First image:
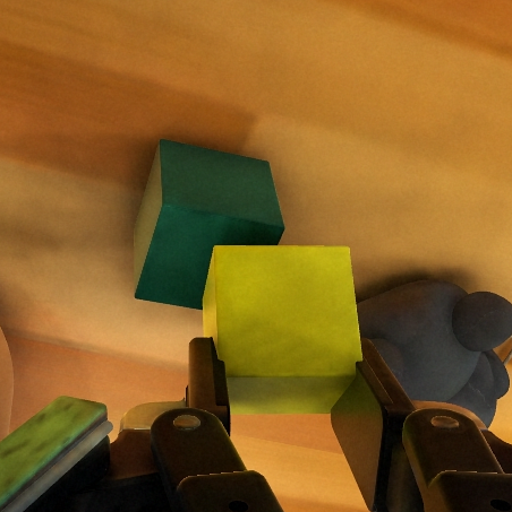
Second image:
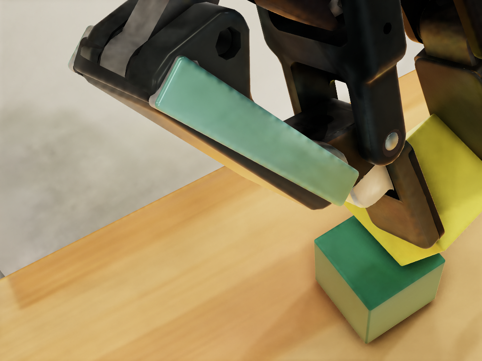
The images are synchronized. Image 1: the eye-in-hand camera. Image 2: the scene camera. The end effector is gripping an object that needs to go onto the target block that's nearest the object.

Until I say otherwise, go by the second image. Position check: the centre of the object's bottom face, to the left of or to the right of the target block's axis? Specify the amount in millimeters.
4.3 mm right

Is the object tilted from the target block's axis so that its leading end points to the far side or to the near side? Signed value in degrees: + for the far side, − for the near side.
14

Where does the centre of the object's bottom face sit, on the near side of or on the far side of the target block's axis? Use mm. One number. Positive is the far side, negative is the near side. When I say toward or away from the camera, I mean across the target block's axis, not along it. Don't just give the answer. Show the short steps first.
The second image: leading end at (399, 202), target block at (378, 249)
The first image: leading end at (270, 273), target block at (207, 265)
Let g be the gap along the axis, d the offset away from the second image's camera, and s the offset to the right in the second image
s ≈ 4.3 mm
In the second image it looks 15.4 mm out along the axis: 0.46 g + 0.89 d - 0.02 s = 15.4
In the first image it looks 3.5 mm out along the axis: 0.64 g - 0.32 d + 0.7 s = 3.5
Solving: g = 7.5 mm, d = 13.5 mm
=> 13.5

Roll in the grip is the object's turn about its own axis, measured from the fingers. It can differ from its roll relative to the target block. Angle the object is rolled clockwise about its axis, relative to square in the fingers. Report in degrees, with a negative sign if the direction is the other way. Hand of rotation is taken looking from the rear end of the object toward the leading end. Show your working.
Across its leading end, its midline runs from (367, 168) to (431, 236)
Square in the fingers, that would run from (367, 168) to (431, 235)
So it's rolled about 1° clockwise
=> 1

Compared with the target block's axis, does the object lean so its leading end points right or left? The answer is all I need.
Left

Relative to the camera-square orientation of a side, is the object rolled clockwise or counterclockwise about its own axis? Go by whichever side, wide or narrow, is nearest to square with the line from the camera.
Counterclockwise

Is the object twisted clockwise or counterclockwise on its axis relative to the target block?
Counterclockwise

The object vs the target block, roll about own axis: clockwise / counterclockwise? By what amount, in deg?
13° counterclockwise

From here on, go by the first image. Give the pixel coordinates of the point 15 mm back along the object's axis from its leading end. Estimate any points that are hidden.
(275, 335)

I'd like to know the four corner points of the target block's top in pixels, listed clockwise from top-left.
(162, 203), (287, 227), (246, 319), (132, 300)

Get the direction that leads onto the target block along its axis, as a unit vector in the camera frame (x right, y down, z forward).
[-0.03, -0.68, 0.74]

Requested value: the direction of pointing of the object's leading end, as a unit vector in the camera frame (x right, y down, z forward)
[-0.01, -0.92, 0.39]

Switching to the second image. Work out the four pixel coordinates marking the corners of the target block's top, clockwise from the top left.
(312, 239), (387, 193), (447, 260), (369, 311)

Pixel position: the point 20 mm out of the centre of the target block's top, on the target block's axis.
(382, 218)

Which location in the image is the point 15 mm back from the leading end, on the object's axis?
(419, 190)

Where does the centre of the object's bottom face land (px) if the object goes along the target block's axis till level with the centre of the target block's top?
(397, 214)

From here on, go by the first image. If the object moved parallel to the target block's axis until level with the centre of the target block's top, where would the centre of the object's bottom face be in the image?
(266, 253)
